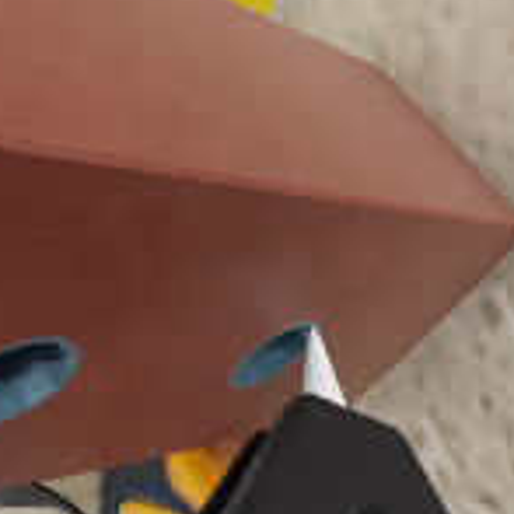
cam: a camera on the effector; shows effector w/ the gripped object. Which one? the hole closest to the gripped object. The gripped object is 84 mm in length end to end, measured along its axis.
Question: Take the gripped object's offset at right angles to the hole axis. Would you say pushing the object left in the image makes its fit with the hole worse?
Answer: No
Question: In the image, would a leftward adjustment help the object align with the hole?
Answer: Yes
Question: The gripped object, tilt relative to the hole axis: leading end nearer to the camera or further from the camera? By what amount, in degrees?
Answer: Further, 24°
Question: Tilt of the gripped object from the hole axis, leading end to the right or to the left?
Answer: Right
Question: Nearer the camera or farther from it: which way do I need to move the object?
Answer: Farther from it.
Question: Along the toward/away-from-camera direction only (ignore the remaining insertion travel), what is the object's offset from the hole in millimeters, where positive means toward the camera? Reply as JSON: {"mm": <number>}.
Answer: {"mm": 3.1}
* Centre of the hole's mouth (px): [275, 355]
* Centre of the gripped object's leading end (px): [313, 330]
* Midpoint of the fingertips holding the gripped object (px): [324, 434]
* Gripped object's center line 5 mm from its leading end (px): [317, 361]
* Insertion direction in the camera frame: [-0.55, -0.68, 0.48]
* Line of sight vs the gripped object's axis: 51°
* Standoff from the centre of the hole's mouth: 1.3 mm
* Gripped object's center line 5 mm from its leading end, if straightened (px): [335, 360]
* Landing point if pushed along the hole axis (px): [307, 323]
